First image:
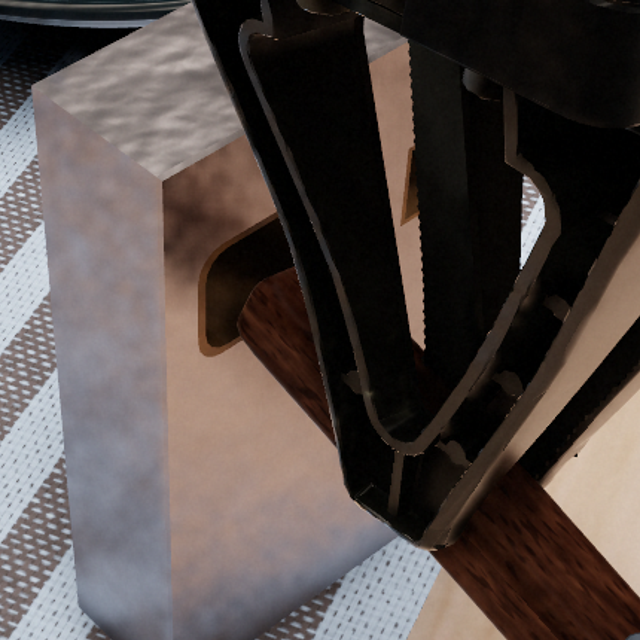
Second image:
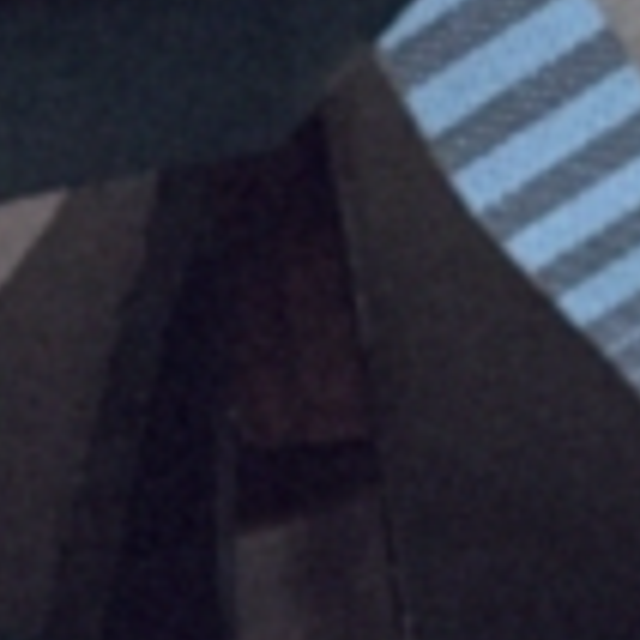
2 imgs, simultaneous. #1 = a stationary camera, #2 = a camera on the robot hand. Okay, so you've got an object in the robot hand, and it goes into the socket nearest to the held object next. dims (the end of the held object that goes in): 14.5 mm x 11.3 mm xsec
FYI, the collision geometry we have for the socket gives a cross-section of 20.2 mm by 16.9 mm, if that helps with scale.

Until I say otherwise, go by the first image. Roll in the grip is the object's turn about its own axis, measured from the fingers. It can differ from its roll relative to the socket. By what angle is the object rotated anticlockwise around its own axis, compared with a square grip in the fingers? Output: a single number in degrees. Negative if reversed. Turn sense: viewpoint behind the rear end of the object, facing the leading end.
0.2
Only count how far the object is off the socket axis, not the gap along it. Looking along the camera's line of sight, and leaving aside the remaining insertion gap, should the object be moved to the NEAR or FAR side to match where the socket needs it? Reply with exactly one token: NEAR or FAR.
FAR
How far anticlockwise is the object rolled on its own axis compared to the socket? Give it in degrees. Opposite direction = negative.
-11.6
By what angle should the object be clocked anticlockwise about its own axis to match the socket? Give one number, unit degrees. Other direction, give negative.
11.6
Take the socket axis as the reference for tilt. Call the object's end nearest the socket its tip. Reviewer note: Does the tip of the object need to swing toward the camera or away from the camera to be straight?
The tip needs to swing 9.8° away from the camera.
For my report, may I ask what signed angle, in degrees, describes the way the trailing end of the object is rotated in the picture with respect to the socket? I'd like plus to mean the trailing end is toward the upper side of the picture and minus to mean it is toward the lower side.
-11.1°
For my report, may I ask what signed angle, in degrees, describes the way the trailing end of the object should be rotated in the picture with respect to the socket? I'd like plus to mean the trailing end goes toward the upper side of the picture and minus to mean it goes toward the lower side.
+11.1°
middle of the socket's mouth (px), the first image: (264,274)
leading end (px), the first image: (280,286)
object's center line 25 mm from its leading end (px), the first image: (408,431)
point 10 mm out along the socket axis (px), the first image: (319,314)
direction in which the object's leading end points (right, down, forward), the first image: [-0.57, -0.73, 0.38]
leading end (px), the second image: (316,412)
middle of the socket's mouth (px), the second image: (297,427)
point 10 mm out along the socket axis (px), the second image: (282,364)
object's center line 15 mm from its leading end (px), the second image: (293,281)
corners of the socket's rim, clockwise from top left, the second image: (184,389), (368,333), (420,469), (216,534)
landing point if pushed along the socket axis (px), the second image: (323,442)
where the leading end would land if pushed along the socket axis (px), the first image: (253,266)
